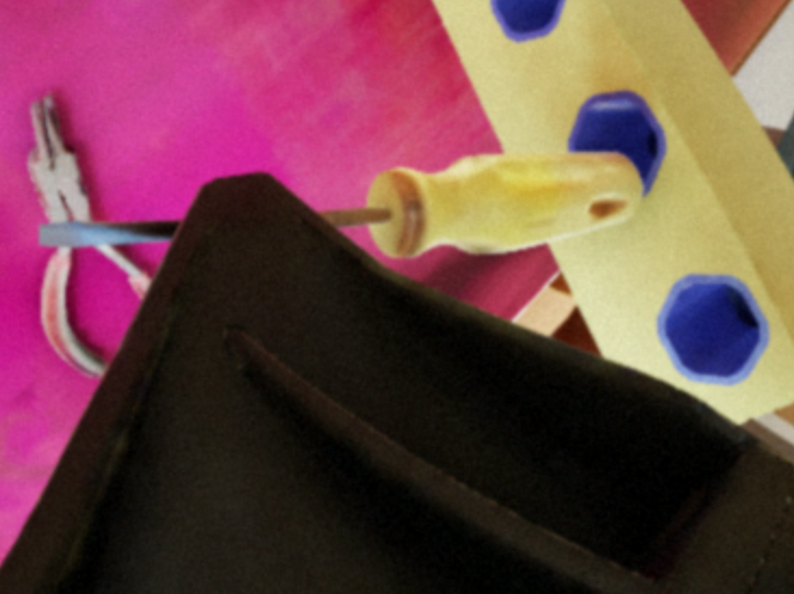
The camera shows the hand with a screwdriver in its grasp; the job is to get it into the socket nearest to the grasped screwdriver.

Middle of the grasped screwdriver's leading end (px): x=615, y=186
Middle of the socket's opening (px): x=614, y=147
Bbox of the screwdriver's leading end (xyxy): [588, 152, 645, 220]
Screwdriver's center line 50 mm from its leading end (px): x=461, y=206
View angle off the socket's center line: 33 degrees
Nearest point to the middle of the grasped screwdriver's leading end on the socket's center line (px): x=603, y=148
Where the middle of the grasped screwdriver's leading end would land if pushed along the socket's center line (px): x=626, y=184
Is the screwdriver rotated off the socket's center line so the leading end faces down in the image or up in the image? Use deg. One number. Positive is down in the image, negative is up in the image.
1
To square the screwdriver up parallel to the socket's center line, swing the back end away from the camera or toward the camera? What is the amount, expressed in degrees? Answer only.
Toward, 2 degrees
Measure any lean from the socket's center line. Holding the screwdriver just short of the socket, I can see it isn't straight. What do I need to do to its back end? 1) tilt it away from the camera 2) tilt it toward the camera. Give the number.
2
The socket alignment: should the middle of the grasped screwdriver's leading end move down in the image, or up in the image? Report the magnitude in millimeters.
Up, 9.9 mm
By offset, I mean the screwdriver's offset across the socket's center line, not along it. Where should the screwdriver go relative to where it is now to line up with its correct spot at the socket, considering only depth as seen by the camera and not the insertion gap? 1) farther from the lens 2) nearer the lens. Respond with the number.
1
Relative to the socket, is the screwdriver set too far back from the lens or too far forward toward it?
Too far forward toward the lens, 2.1 mm.
